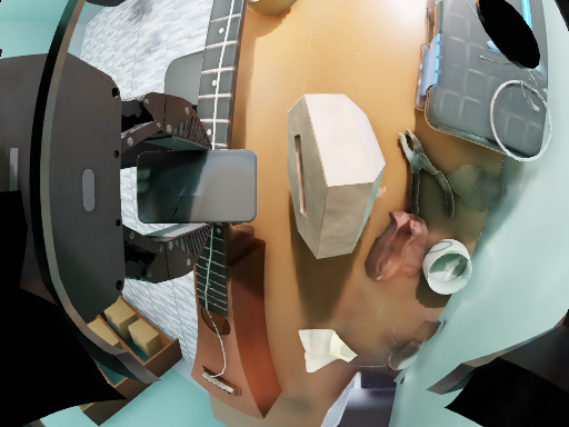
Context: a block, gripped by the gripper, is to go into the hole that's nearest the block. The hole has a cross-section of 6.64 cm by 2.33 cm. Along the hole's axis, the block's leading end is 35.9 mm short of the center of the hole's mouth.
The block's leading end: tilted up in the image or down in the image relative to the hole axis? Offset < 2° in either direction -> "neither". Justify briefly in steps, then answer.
Leading end at (256, 186)
50 mm back along its center line: (198, 186)
If it were straight, that would be at (199, 193)
The difference has a component of 7.0 px up in the image
At about 1.16 px/mm, that's 7.0 / 1.16 = 6.0 mm
Its back end leans asin(6.0 / 50) = 7° that way, so its leading end points down in the image
Answer: down
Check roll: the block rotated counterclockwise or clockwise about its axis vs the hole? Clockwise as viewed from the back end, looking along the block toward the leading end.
counterclockwise
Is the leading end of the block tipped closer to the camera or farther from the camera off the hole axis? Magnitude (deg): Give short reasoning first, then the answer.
If it were straight, the block would be seen about 89° from end-on
It's seen about 85° from end-on
Its back end leans 89 - 85 = 4° closer to the camera, so its leading end points farther from the camera
Answer: 4° farther
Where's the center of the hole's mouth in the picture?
(300, 175)
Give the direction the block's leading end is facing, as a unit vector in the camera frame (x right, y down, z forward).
[0.98, -0.01, 0.21]
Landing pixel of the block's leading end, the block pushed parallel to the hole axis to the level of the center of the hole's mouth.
(296, 181)
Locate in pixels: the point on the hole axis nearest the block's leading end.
(256, 180)
